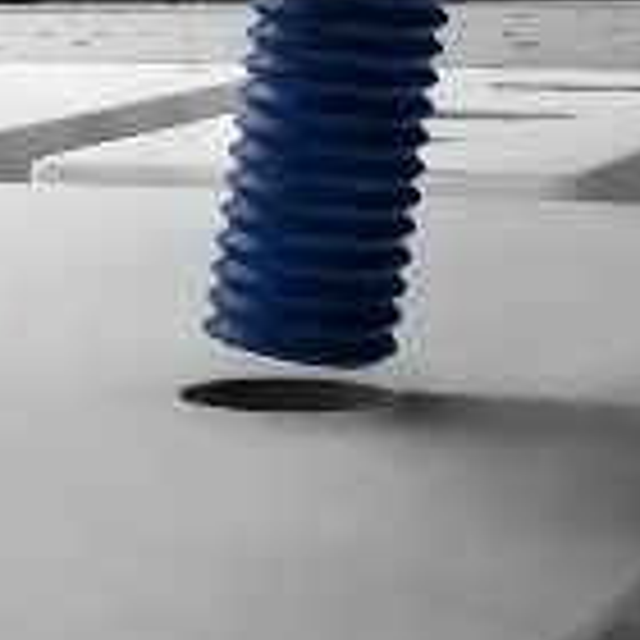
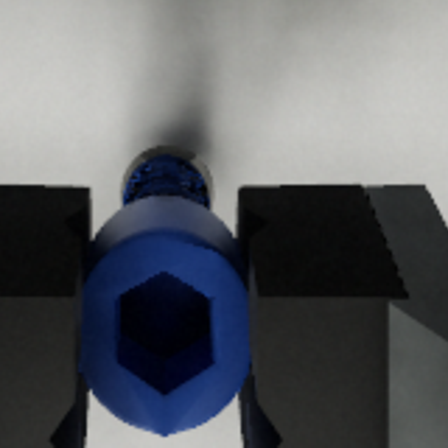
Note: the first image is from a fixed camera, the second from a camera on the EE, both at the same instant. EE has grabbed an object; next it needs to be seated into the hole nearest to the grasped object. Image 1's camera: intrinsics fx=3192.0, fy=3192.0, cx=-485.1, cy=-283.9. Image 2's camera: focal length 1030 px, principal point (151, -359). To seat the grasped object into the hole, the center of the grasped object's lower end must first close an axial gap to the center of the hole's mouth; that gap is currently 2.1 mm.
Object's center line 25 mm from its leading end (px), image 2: (164, 310)
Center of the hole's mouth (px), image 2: (167, 192)
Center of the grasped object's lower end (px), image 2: (166, 199)
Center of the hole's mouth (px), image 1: (288, 392)
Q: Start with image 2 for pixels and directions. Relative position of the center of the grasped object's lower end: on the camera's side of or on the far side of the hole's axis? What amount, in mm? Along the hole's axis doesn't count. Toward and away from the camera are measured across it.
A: Camera's side, 0.4 mm
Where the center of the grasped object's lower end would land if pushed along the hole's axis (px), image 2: (166, 188)
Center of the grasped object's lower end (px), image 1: (297, 343)
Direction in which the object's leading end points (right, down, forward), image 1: [-0.13, 0.99, 0.07]
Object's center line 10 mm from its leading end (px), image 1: (332, 116)
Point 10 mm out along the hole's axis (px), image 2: (167, 251)
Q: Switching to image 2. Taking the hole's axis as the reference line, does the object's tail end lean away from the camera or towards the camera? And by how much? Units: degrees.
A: Towards, 11°
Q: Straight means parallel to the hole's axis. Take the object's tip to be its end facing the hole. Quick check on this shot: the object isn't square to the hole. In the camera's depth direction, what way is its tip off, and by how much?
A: Away from the camera, 11°
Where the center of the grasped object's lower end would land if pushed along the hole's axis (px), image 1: (299, 393)
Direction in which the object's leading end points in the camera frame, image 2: [0.02, 0.21, 0.98]
